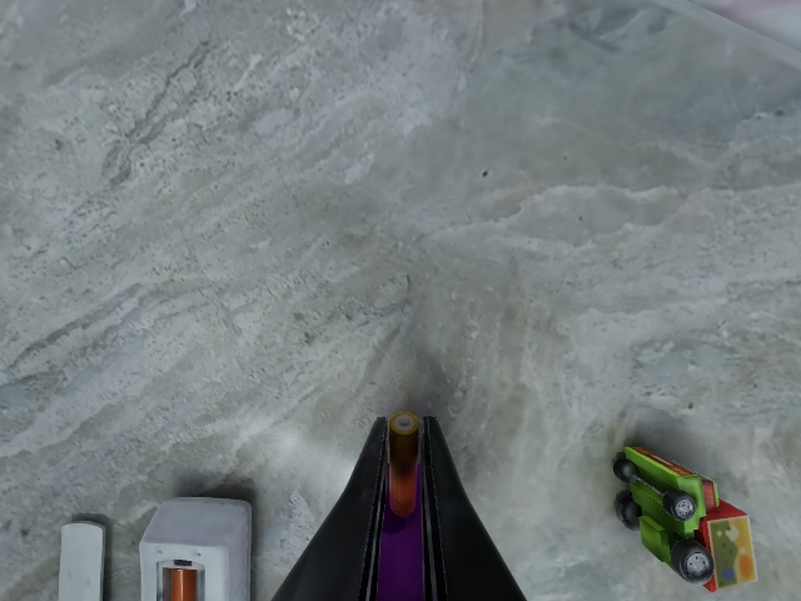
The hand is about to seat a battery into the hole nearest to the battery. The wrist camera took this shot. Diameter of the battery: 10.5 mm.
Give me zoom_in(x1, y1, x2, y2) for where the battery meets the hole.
zoom_in(300, 390, 450, 540)
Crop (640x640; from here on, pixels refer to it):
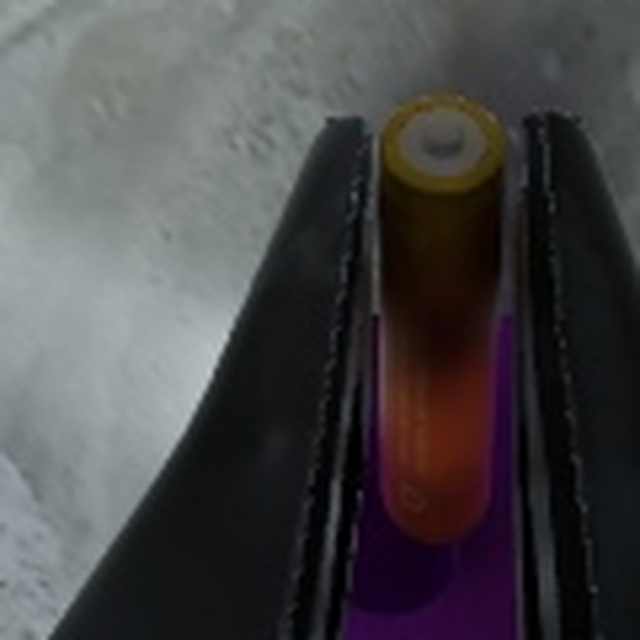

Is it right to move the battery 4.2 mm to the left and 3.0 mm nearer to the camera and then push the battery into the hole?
No. Swing the battery's tail end 7 degrees further from the camera, pivoting on its leading end. Then make that move, and push it straight in.

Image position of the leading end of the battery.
[435, 488]

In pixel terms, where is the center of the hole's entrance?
[390, 538]

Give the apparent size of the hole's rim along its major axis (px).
147

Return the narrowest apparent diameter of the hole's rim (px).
139

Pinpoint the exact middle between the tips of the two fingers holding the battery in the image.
[442, 175]

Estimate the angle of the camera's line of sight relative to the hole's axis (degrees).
36

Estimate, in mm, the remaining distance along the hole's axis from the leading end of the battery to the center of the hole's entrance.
2.3 mm

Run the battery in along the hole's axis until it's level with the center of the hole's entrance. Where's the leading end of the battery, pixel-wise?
[435, 506]

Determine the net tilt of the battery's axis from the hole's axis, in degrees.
7
